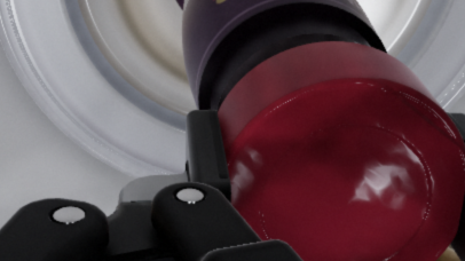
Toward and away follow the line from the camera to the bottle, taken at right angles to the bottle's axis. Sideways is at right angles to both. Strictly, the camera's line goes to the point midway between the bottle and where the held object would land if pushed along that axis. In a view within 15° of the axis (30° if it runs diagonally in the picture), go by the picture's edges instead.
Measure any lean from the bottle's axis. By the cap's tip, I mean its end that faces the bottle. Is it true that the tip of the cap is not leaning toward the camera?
Yes
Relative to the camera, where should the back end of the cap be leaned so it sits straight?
Away from the camera
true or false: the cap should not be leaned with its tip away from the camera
true
